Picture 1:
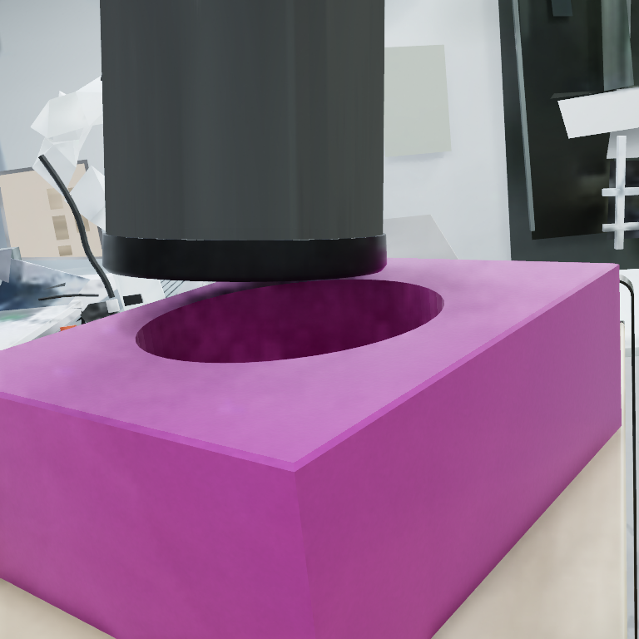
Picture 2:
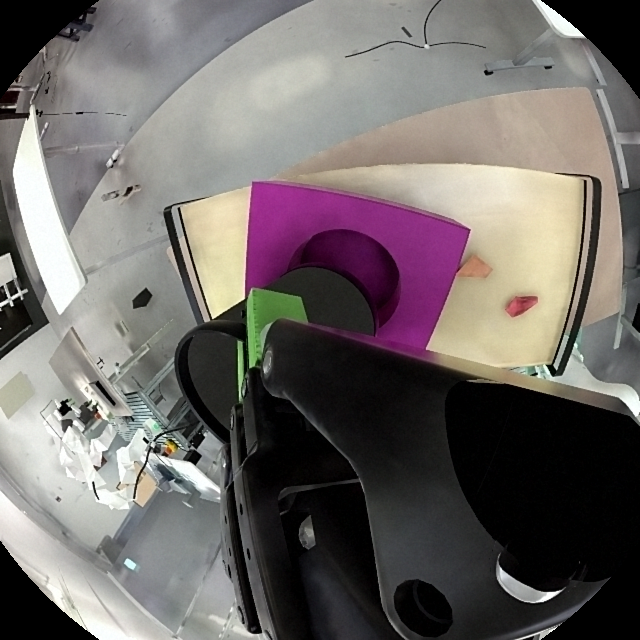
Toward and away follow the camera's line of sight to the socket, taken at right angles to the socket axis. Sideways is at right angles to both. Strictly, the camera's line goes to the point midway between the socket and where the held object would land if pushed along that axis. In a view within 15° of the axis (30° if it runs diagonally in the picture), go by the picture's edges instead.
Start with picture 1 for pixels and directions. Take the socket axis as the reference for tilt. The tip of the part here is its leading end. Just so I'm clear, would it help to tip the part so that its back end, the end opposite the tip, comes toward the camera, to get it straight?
Yes
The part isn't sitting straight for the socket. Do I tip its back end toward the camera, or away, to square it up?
Toward
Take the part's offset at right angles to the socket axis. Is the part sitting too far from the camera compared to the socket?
Yes
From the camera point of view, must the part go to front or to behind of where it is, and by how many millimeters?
To front, 21.2 mm
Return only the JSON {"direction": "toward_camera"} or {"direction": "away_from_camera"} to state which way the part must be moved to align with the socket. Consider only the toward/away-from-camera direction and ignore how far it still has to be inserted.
{"direction": "toward_camera"}
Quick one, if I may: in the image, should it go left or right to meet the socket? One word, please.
right
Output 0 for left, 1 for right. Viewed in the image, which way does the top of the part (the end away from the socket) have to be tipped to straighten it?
0
